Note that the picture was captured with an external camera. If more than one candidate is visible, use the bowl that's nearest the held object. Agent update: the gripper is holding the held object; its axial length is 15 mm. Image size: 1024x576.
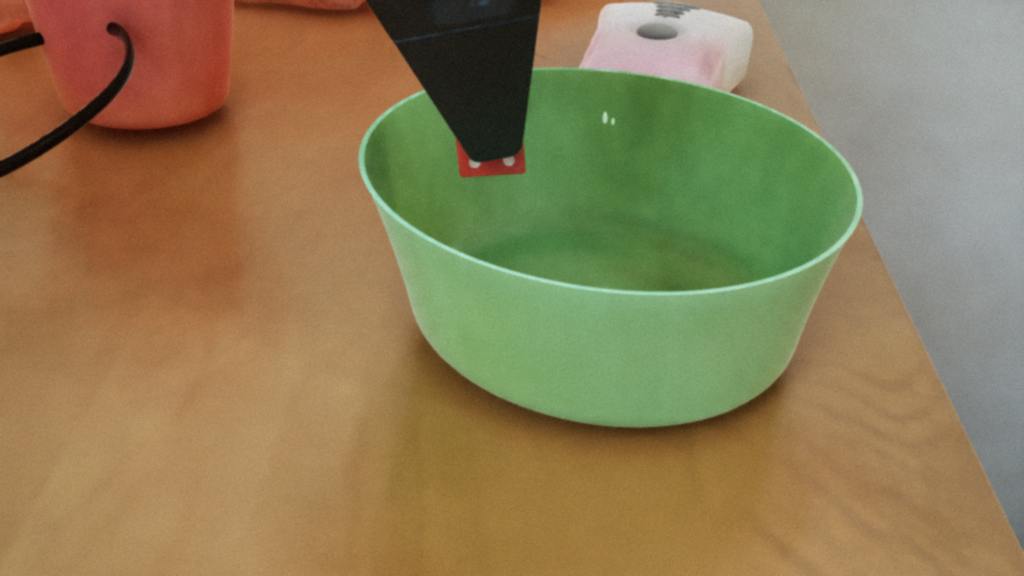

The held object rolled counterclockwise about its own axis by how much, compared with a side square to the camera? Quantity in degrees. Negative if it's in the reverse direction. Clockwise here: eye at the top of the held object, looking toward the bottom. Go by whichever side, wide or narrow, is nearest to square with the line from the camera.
2
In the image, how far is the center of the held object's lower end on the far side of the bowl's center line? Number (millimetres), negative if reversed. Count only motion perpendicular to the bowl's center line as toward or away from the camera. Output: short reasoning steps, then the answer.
Bottom at (491, 162), bowl at (608, 161)
Gap along the axis ≈ 7.7 mm
Pushed straight in, it lands at (489, 193)
Its miss has a component of 42.5 px toward the camera
Scale that way ≈ 1.91 px/mm
Offset = 42.5 / 1.91 = 22.3 mm
Final answer: -22.3
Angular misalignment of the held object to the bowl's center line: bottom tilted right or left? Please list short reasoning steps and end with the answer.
Bottom at (491, 162)
10 mm back along its center line: (488, 120)
If it were straight, that would be at (493, 121)
The difference has a component of 4.7 px left
At about 4.61 px/mm, that's 4.7 / 4.61 = 1.0 mm
Its top leans asin(1.0 / 10) = 6° that way, so its bottom points right
Final answer: right
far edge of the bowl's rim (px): (607, 72)
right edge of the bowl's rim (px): (853, 181)
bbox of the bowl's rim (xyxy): [363, 70, 855, 290]
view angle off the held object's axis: 65°
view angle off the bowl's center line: 65°
